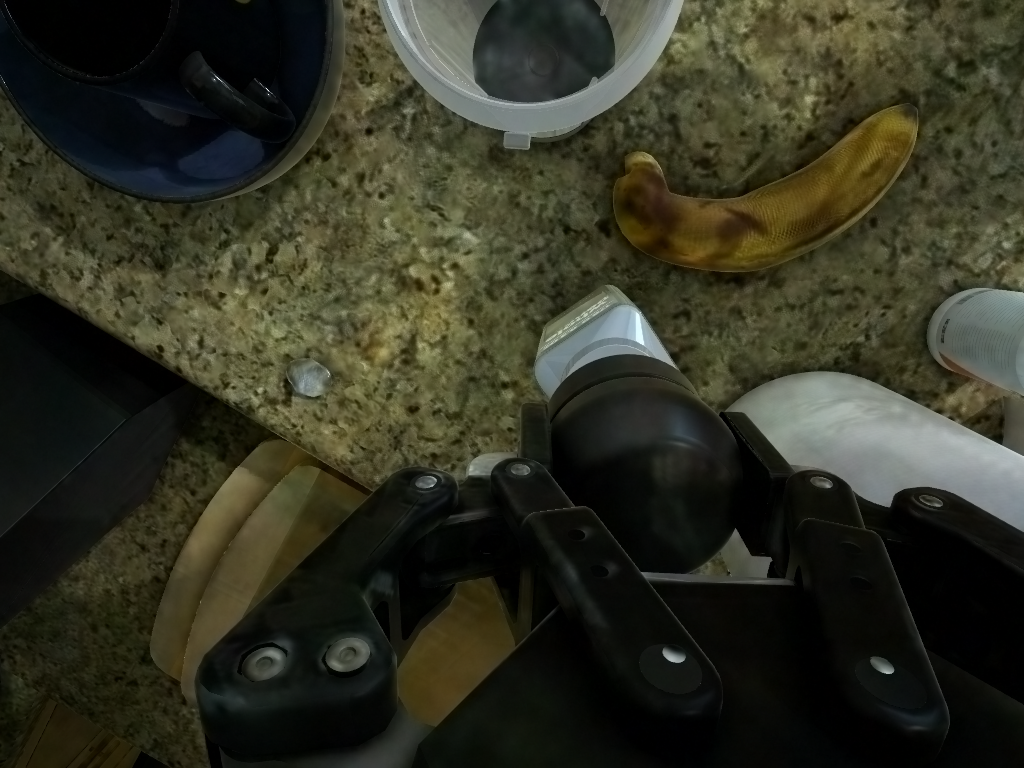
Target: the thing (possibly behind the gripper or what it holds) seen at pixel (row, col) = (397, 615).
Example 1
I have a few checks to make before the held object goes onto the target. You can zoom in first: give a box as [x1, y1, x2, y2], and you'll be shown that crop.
[430, 200, 810, 580]
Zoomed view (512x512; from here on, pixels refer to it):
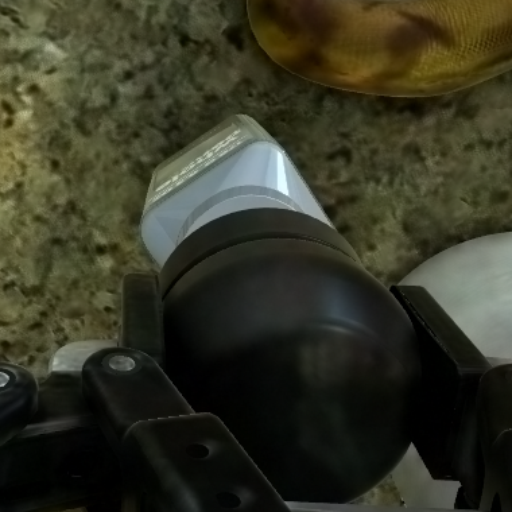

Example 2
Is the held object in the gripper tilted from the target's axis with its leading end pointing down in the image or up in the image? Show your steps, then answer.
Leading end at (258, 304)
30 mm back along its center line: (282, 386)
If it were straight, that would be at (273, 354)
The difference has a component of 33.8 px down in the image
At about 5.03 px/mm, that's 33.8 / 5.03 = 6.7 mm
Its rear end leans asin(6.7 / 30) = 13° that way, so its leading end points up in the image
Answer: Up

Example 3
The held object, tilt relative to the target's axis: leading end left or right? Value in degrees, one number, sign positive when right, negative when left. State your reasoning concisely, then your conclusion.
Leading end at (258, 304)
30 mm back along its center line: (282, 386)
If it were straight, that would be at (273, 354)
The difference has a component of 11.1 px right
At about 5.45 px/mm, that's 11.1 / 5.45 = 2.0 mm
Its rear end leans asin(2.0 / 30) = 4° that way, so its leading end points left
Answer: -4

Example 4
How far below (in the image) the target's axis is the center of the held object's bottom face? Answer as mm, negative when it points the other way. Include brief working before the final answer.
Leading end at (258, 304), target at (249, 266)
Gap along the axis ≈ 58.8 mm
Pushed straight on, it lands at (240, 243)
Its miss has a component of 22.5 px up in the image
Scale that way ≈ 3.33 px/mm
Offset = 22.5 / 3.33 = 6.8 mm
Answer: -6.8

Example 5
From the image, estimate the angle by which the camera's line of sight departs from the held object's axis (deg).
32

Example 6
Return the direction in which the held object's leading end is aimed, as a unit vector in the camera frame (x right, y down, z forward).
[0.02, -0.45, 0.89]
